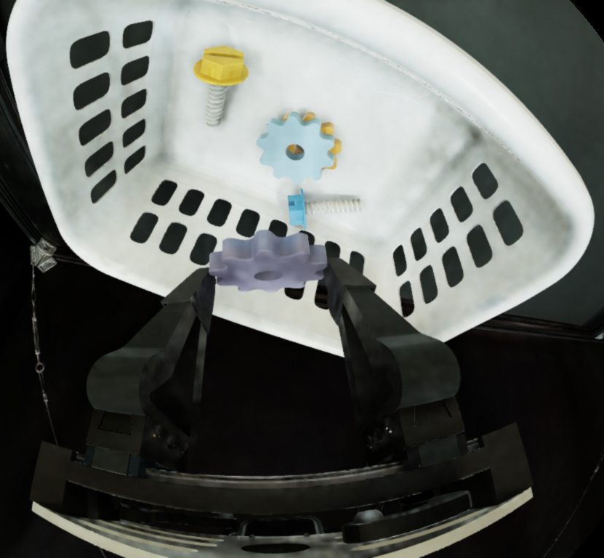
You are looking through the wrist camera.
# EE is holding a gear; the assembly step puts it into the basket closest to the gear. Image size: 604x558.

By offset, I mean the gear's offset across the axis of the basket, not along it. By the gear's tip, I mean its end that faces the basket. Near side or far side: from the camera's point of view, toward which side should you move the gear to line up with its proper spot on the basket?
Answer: Near side
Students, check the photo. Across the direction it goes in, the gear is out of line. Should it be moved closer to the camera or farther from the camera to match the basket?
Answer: Closer
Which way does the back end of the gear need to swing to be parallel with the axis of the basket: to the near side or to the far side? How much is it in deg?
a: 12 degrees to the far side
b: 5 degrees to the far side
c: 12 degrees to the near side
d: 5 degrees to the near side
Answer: c
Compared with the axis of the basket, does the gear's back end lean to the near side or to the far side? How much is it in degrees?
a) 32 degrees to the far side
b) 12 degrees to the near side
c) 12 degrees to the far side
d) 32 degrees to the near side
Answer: c
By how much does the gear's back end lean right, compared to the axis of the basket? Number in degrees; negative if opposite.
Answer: 17
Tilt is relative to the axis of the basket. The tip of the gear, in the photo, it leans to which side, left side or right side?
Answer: left
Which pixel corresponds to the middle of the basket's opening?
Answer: (274, 226)
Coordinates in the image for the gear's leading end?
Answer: (268, 257)
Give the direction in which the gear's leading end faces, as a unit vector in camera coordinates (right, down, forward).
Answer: [-0.04, -0.94, 0.33]
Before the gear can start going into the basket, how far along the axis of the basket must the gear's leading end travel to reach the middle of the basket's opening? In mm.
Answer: 10.2 mm
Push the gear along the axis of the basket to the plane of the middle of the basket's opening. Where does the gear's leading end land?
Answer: (272, 241)
